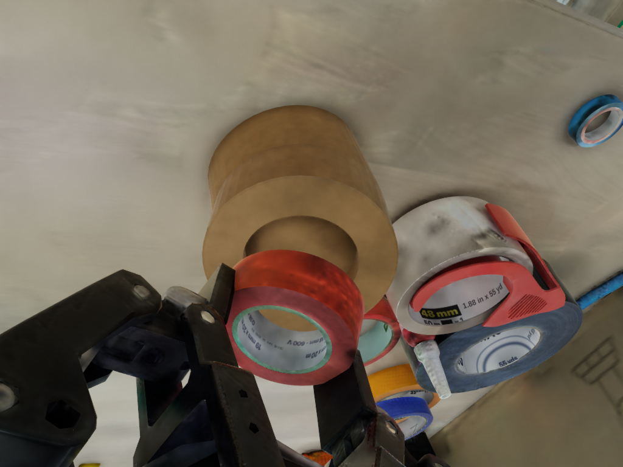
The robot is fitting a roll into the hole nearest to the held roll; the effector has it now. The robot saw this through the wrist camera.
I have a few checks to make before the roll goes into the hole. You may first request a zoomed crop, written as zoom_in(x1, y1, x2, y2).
zoom_in(120, 137, 450, 467)
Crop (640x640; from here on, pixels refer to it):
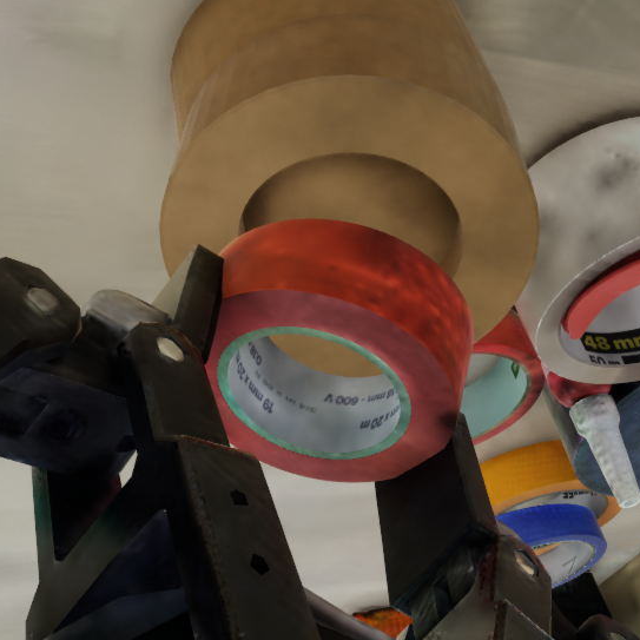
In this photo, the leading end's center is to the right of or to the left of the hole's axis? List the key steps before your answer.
Leading end at [337, 319], hole at [350, 246]
Gap along the axis ≈ 39.8 mm
Pushed straight in, it lands at [339, 204]
Its miss has a component of 11.2 px to the left
Scale that way ≈ 4.27 px/mm
Offset = 11.2 / 4.27 = 2.6 mm
Answer: left
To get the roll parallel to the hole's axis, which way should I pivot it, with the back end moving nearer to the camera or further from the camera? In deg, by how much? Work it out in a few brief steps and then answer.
Leading end at [337, 319]
10 mm back along its center line: [326, 358]
If it were straight, that would be at [337, 355]
The difference has a component of 3.2 px further from the camera
At about 3.95 px/mm, that's 3.2 / 3.95 = 0.8 mm
Its back end leans asin(0.8 / 10) = 5° that way, so its leading end points nearer to the camera
Answer: nearer, 5°
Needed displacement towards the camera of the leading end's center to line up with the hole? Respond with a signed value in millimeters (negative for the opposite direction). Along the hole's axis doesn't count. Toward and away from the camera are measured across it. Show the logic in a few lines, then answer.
Leading end at [337, 319], hole at [350, 246]
Gap along the axis ≈ 39.8 mm
Pushed straight in, it lands at [339, 204]
Its miss has a component of 42.2 px nearer to the camera
Scale that way ≈ 3.47 px/mm
Offset = 42.2 / 3.47 = 12.2 mm
Answer: -12.2
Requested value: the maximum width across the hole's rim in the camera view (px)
226 px
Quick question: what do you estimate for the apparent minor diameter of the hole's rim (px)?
177 px
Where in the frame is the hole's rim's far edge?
[349, 331]
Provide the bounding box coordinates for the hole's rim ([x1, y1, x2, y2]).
[237, 153, 463, 330]
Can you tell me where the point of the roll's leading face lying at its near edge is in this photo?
[335, 214]
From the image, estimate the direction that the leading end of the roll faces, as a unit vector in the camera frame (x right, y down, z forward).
[0.18, -0.60, 0.78]
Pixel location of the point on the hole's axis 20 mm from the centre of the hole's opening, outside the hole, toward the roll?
[350, 301]
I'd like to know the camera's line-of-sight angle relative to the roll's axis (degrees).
47°
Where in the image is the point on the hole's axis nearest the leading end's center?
[350, 365]
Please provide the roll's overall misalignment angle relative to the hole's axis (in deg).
12°
